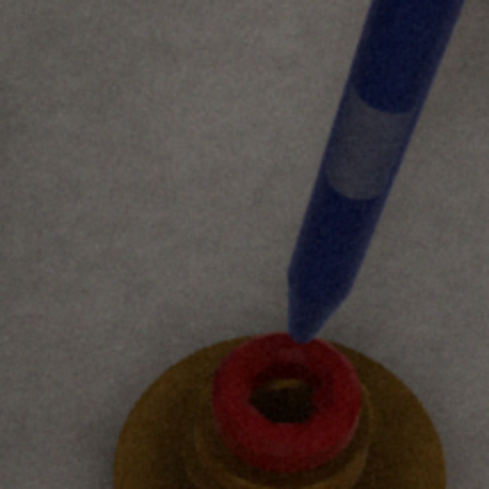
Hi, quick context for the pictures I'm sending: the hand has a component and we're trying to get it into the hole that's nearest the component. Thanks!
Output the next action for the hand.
Tilt the component's upper end 9.2° left, pivoting on its bottom. Move the component 1.2 mm left and 7.0 mm to the near side. Then slide it straight in.
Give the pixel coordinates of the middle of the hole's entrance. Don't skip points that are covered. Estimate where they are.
[287, 386]
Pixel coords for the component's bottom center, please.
[301, 332]
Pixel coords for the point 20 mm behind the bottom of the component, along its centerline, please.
[338, 225]
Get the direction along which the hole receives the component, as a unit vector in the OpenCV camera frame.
[-0.03, 0.51, 0.86]
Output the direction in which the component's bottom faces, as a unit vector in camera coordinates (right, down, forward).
[-0.18, 0.48, 0.86]
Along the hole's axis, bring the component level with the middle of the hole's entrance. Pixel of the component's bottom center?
[300, 339]
